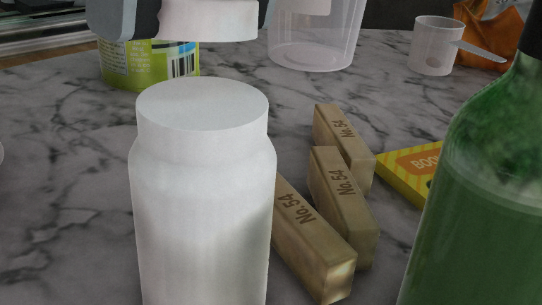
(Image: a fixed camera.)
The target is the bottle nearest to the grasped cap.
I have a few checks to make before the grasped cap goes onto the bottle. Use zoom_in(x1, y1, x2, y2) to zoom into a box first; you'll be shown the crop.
zoom_in(70, 0, 340, 270)
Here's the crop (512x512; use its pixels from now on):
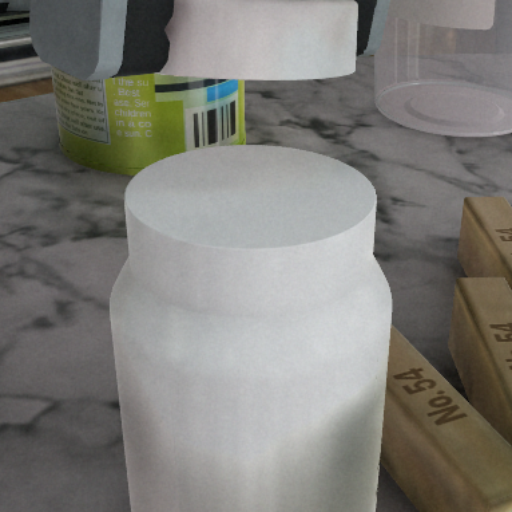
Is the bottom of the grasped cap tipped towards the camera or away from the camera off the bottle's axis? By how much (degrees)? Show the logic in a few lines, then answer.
If it were straight, the grasped cap would be seen about 73° from end-on
It's seen about 84° from end-on
Its back end leans 84 - 73 = 11° away from the camera, so its bottom points towards the camera
Answer: towards, 11°
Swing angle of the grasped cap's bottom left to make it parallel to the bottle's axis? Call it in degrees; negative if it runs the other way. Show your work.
Bottom at (233, 64)
10 mm back along its center line: (233, 10)
If it were straight, that would be at (232, 11)
The difference has a component of 1.0 px right
At about 5.39 px/mm, that's 1.0 / 5.39 = 0.2 mm
Its back end leans asin(0.2 / 10) = 1° that way, so its bottom points left
Answer: -1
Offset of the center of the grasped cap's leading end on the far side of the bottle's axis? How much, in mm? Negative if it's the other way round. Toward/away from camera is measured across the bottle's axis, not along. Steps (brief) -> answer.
Bottom at (233, 64), bottle at (252, 190)
Gap along the axis ≈ 10.2 mm
Pushed straight on, it lands at (234, 115)
Its miss has a component of 74.5 px away from the camera
Scale that way ≈ 2.07 px/mm
Offset = 74.5 / 2.07 = 36.0 mm
Answer: 36.0
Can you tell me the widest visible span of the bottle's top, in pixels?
252 px
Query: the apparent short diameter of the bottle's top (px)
104 px
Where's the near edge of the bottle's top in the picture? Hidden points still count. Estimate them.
(254, 249)
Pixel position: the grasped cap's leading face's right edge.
(354, 69)
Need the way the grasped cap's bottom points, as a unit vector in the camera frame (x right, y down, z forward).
[-0.05, 0.94, 0.34]
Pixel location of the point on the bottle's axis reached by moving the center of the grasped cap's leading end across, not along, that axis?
(252, 131)
